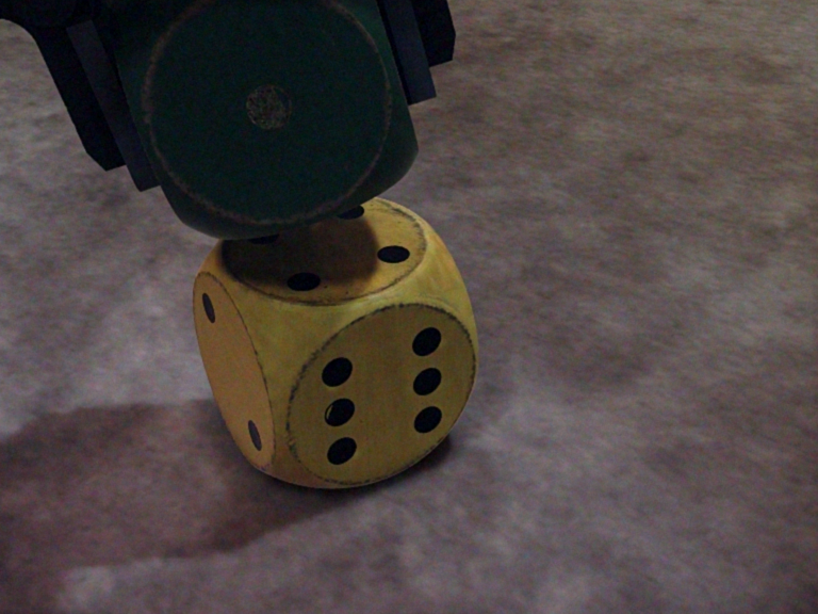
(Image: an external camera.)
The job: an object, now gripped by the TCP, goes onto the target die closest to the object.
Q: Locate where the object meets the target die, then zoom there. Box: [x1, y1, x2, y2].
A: [70, 0, 530, 460]
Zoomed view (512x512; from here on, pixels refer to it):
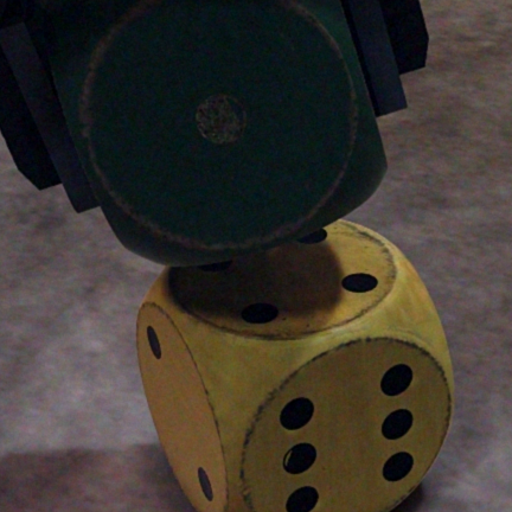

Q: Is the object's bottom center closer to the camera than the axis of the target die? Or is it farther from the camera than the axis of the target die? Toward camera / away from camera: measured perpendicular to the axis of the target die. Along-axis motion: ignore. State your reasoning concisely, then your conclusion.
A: Bottom at [263, 214], target die at [286, 272]
Gap along the axis ≈ 14.2 mm
Pushed straight on, it lands at [267, 279]
Its miss has a component of 5.5 px closer to the camera
Scale that way ≈ 2.73 px/mm
Offset = 5.5 / 2.73 = 2.0 mm
=> Closer

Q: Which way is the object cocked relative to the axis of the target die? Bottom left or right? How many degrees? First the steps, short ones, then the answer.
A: Bottom at [263, 214]
30 mm back along its center line: [210, 61]
If it were straight, that would be at [252, 64]
The difference has a component of 42.5 px left
At about 5.66 px/mm, that's 42.5 / 5.66 = 7.5 mm
Its top leans asin(7.5 / 30) = 14° that way, so its bottom points right
=> Right, 14 degrees

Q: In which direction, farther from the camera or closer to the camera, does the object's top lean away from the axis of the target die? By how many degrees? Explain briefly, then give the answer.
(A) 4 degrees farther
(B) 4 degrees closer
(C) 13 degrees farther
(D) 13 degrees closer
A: If it were straight, the object would be seen about 61° from end-on
It's seen about 74° from end-on
Its top leans 74 - 61 = 13° farther from the camera, so its bottom points closer to the camera
=> C

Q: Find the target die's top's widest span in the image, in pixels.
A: 247 px

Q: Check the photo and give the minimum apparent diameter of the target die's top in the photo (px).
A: 130 px

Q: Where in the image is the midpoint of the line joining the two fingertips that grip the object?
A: [232, 122]

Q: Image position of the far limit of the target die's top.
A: [281, 211]

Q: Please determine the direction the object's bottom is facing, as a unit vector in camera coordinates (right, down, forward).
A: [0.29, 0.88, 0.37]

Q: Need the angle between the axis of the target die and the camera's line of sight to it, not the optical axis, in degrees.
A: 58 degrees

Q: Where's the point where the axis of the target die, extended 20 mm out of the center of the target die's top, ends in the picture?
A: [280, 180]

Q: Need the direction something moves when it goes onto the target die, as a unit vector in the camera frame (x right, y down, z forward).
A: [0.02, 0.83, 0.56]

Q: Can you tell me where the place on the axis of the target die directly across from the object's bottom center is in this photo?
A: [282, 208]

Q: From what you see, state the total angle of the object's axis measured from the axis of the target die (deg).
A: 19 degrees
